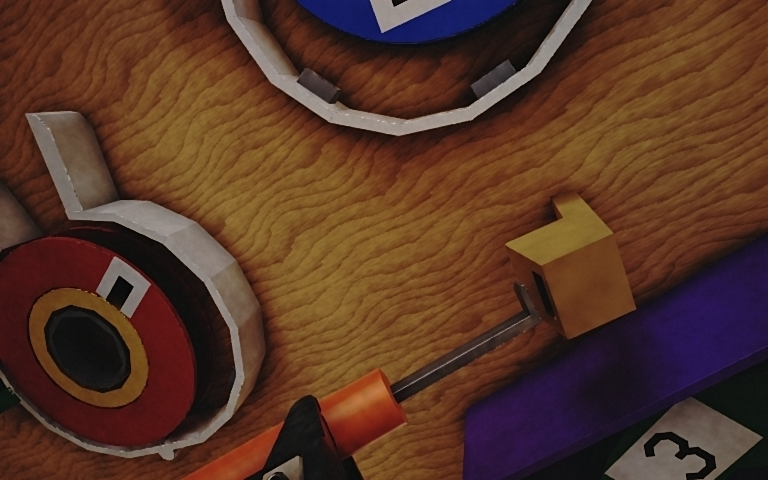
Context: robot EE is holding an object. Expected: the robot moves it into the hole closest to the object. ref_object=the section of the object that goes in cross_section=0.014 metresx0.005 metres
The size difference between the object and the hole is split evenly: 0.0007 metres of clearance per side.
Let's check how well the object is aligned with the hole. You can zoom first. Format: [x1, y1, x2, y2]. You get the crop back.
[360, 210, 630, 480]
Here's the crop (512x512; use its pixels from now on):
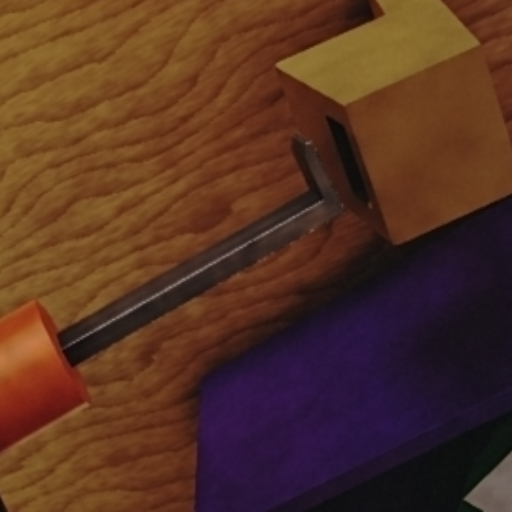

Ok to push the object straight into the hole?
Not yet. Tilt the object's rear end 5 deg toward the top of the picture, pivoting on its leading end. Move the object 1.9 mm away from the viewer. Then guide it straight in.

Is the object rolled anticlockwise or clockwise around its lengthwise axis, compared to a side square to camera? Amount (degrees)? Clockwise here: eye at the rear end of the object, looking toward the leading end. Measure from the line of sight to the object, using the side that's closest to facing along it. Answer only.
Clockwise, 30 deg
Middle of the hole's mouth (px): (349, 161)
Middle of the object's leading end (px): (322, 171)
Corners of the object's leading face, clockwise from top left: (299, 130), (313, 139), (346, 212), (331, 201)
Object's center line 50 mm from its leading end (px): (49, 326)
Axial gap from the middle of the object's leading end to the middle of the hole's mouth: 5.0 mm
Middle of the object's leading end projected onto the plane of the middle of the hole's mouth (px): (351, 158)
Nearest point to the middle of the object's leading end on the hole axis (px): (321, 174)
